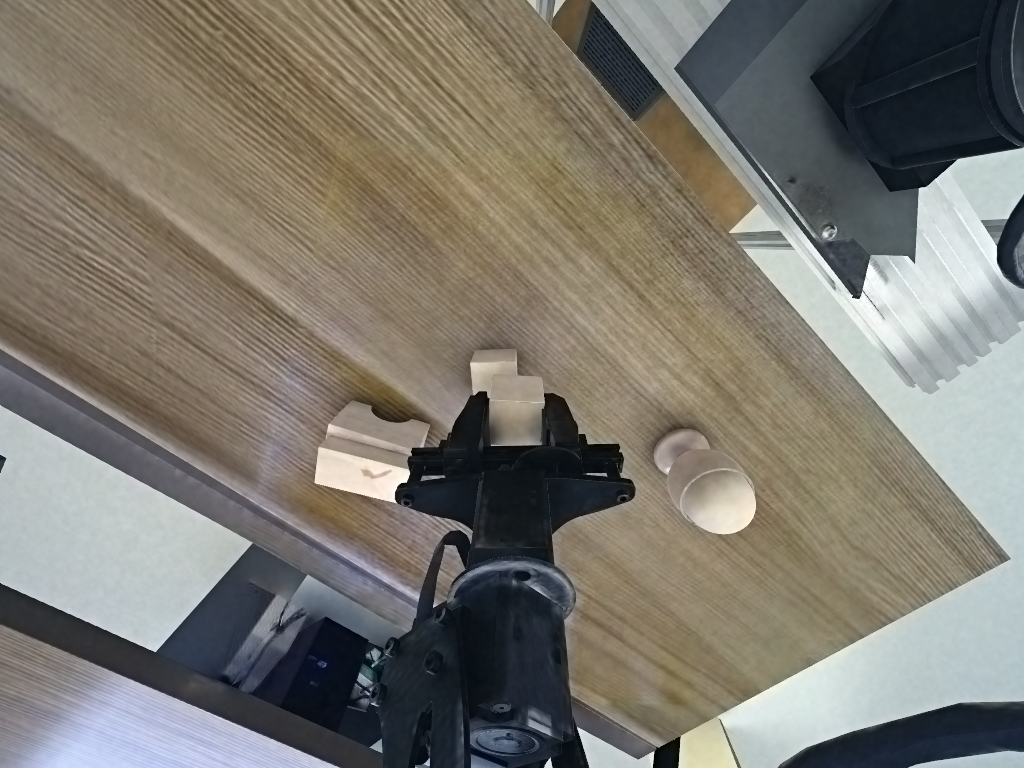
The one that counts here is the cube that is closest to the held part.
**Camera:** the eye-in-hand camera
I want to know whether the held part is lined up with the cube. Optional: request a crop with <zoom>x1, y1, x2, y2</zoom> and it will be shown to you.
<zoom>430, 340, 590, 500</zoom>
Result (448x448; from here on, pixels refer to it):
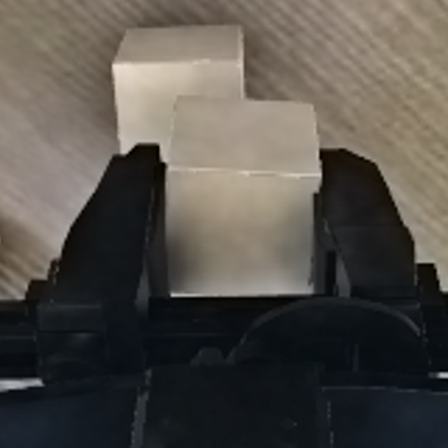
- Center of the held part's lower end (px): [240, 156]
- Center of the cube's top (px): [179, 121]
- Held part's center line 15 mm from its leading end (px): [240, 193]
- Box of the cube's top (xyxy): [110, 58, 245, 181]
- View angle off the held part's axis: 31 degrees
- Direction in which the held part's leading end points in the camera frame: [0.02, -0.48, 0.88]
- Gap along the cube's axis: 20 mm
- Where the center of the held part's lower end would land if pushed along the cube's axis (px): [241, 123]
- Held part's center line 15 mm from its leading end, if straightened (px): [240, 184]
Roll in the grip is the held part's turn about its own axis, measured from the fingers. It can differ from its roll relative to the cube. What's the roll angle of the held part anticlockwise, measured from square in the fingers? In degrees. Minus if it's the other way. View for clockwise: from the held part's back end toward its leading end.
-5
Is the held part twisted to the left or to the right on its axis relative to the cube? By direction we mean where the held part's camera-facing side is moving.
Right
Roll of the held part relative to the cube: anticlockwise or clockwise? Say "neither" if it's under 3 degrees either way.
Clockwise
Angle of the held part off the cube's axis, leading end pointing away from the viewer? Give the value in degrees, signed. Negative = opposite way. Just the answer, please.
-8
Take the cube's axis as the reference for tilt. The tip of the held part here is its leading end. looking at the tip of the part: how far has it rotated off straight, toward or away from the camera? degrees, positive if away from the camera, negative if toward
-8°
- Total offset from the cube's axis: 15 mm
